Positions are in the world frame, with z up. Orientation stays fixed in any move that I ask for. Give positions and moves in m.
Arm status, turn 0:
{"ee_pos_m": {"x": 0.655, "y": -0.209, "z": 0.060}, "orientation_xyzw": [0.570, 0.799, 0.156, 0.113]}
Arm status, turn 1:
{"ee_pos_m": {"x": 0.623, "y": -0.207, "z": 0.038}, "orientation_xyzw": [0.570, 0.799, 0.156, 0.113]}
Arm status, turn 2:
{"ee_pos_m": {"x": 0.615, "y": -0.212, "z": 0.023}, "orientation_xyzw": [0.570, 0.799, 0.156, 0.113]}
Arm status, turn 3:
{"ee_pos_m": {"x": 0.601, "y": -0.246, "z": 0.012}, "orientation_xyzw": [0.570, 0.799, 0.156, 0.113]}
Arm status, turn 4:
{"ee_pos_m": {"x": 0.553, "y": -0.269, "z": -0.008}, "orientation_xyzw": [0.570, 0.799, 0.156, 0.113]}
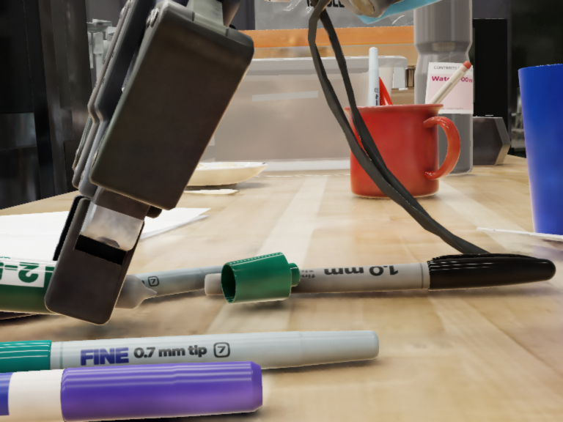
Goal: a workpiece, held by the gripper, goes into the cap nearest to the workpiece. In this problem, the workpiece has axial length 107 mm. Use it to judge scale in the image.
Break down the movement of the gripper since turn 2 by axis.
{"x": -0.062, "y": -0.057, "z": -0.031}

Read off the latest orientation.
[0.570, 0.799, 0.156, 0.113]
